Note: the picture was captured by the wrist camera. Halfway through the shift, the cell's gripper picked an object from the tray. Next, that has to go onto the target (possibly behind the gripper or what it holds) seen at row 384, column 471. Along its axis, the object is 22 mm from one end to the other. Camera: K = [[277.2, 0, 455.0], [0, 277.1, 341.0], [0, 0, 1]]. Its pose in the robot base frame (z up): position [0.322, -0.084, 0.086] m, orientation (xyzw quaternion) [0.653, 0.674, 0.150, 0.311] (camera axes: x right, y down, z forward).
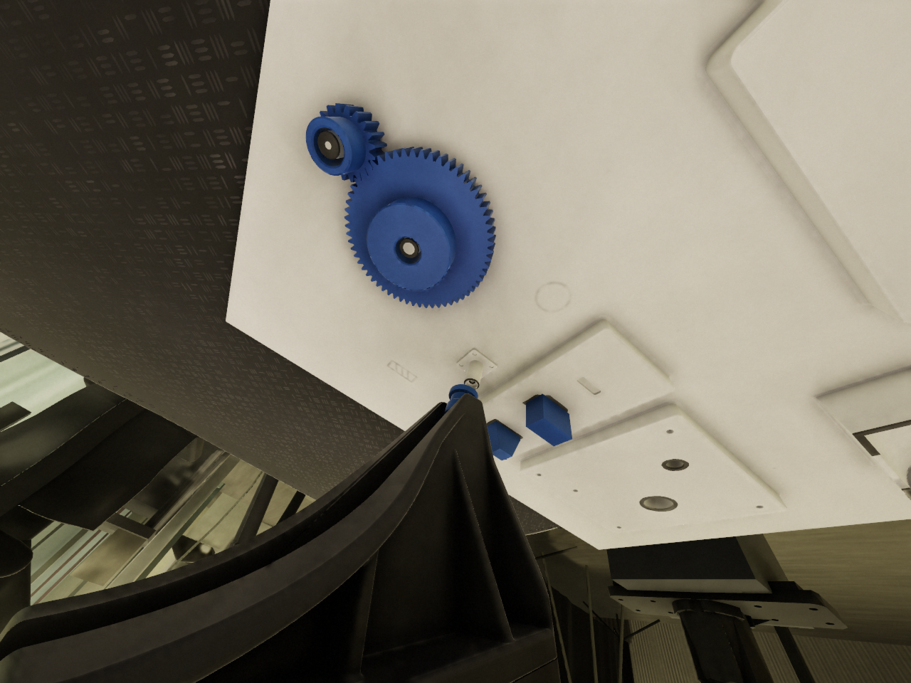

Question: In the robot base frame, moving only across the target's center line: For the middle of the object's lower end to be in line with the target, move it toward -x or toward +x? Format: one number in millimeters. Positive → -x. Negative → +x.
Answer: -2
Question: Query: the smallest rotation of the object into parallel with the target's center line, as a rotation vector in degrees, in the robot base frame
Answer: [1, 0, 0]
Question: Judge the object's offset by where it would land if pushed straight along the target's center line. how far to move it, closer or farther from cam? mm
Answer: farther, 2 mm
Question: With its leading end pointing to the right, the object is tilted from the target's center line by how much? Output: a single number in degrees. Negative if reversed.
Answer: 0
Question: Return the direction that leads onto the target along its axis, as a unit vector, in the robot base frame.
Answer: [0.00, 0.00, -1.00]
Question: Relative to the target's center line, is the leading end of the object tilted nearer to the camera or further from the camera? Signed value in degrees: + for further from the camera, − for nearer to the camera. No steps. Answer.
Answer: 0
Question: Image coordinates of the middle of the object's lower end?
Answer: (463,393)
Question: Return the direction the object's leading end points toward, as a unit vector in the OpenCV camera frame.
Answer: [0.22, -0.61, 0.76]
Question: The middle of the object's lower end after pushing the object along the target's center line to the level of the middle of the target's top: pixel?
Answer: (467,381)
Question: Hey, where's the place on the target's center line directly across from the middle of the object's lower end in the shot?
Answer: (468,397)
